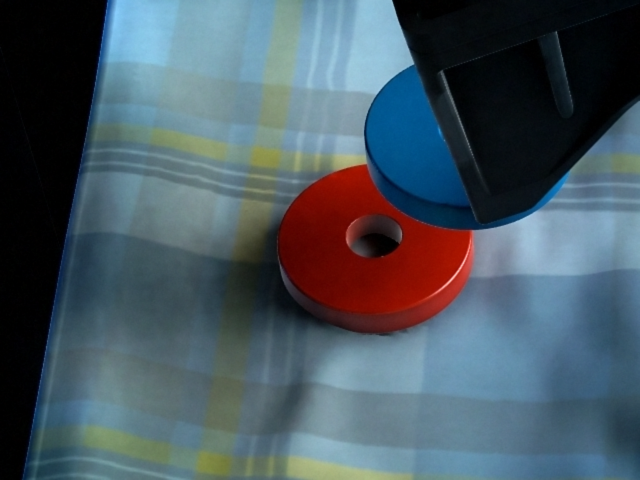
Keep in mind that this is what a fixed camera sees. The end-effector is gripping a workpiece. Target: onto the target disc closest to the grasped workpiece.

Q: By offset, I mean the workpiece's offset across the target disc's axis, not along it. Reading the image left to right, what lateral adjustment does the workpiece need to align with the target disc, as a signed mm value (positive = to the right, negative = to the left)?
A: -23 mm

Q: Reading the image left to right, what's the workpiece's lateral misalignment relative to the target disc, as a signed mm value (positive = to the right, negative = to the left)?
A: +23 mm

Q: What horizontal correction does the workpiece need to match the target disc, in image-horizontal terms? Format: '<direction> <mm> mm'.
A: left 23 mm

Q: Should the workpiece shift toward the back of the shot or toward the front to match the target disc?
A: Toward the back
